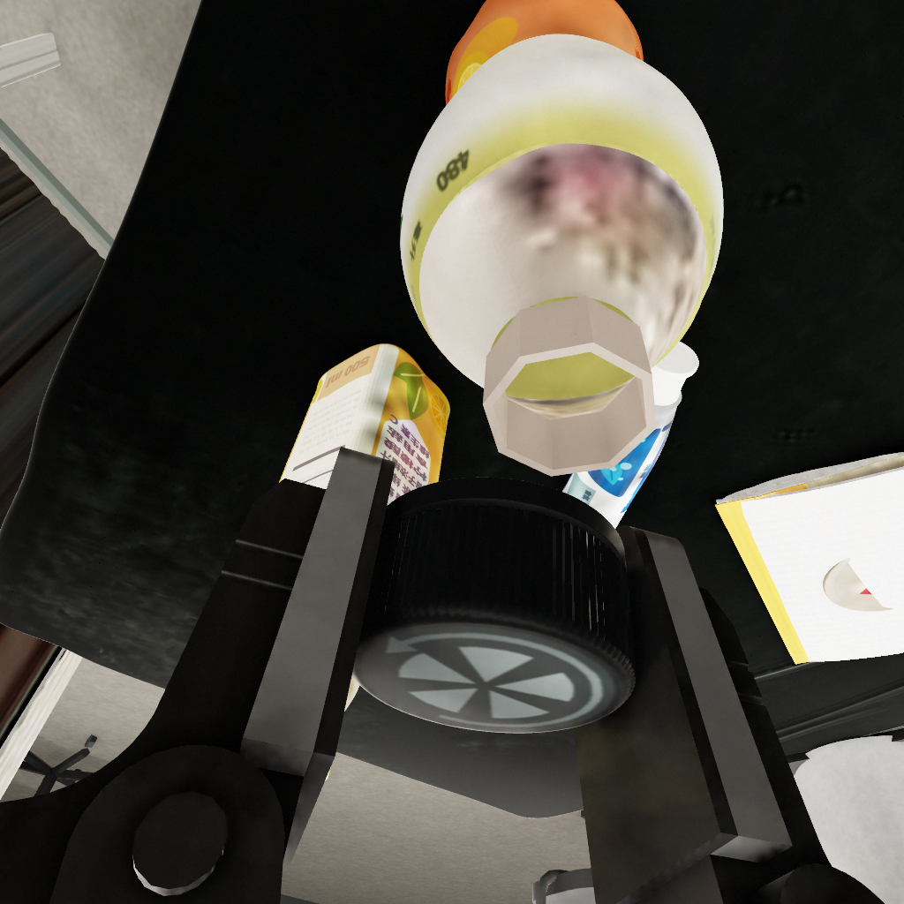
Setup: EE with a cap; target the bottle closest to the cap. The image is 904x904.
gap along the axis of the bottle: 23.7 mm
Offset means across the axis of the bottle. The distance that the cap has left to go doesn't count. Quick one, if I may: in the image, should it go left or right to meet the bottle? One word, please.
right
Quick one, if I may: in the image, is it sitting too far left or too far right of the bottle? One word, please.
left
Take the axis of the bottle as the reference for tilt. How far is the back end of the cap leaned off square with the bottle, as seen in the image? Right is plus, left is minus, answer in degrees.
-2°
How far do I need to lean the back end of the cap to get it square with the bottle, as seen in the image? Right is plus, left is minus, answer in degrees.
2°
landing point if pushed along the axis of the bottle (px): [500, 433]
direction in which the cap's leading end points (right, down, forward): [0.11, -0.73, 0.67]
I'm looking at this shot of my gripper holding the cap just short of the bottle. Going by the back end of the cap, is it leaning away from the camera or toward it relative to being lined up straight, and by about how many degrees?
Away from the camera, 4°
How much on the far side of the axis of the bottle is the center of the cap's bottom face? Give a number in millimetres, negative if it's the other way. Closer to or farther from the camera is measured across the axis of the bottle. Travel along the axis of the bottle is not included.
3.0
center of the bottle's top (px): [570, 416]
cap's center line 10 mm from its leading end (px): [488, 632]
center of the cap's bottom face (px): [494, 558]
